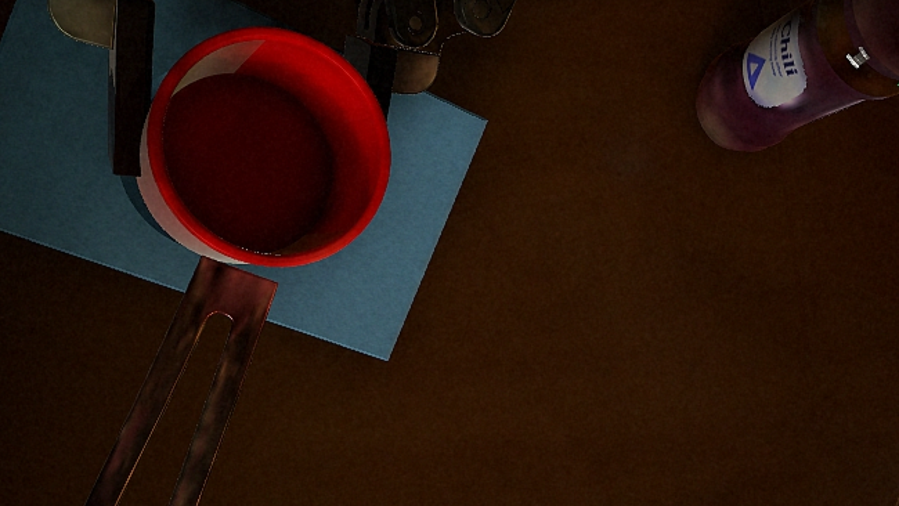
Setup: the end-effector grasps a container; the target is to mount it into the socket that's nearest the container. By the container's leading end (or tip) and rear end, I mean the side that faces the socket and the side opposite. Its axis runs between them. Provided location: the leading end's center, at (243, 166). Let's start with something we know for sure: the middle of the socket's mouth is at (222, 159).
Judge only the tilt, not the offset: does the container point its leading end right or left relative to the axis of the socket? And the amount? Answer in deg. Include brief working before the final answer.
Leading end at (243, 166)
30 mm back along its center line: (273, 151)
If it were straight, that would be at (235, 170)
The difference has a component of 38.4 px right
At about 4.9 px/mm, that's 38.4 / 4.9 = 7.8 mm
Its rear end leans asin(7.8 / 30) = 15° that way, so its leading end points left
So: Left, 15°

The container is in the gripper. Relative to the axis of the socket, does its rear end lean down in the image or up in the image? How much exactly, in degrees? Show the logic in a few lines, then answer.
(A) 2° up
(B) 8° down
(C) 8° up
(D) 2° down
Leading end at (243, 166)
30 mm back along its center line: (273, 151)
If it were straight, that would be at (235, 170)
The difference has a component of 18.7 px up in the image
At about 4.71 px/mm, that's 18.7 / 4.71 = 4.0 mm
Its rear end leans asin(4.0 / 30) = 8° that way, so its leading end points down in the image
So: C

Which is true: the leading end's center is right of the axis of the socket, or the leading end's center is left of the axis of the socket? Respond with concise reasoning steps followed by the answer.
Leading end at (243, 166), socket at (222, 159)
Gap along the axis ≈ 28.5 mm
Pushed straight in, it lands at (248, 163)
Its miss has a component of 26.2 px right
Scale that way ≈ 3.68 px/mm
Offset = 26.2 / 3.68 = 7.1 mm
So: Right

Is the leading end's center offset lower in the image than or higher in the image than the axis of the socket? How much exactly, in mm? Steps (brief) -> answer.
Leading end at (243, 166), socket at (222, 159)
Gap along the axis ≈ 28.5 mm
Pushed straight in, it lands at (248, 163)
Its miss has a component of 4.0 px down in the image
Scale that way ≈ 3.51 px/mm
Offset = 4.0 / 3.51 = 1.1 mm
So: Lower, 1.1 mm

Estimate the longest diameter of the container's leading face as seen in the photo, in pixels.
208 px

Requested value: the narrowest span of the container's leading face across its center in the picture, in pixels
192 px

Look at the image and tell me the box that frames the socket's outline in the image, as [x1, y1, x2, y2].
[117, 61, 319, 253]

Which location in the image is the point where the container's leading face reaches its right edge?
(338, 168)

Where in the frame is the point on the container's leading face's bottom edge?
(251, 263)

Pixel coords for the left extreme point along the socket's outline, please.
(117, 160)

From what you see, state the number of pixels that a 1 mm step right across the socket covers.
3.7

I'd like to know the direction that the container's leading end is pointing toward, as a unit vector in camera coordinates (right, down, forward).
[-0.52, -0.01, 0.86]

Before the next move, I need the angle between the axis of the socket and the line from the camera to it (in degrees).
5°

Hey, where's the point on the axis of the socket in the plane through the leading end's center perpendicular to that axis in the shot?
(212, 161)
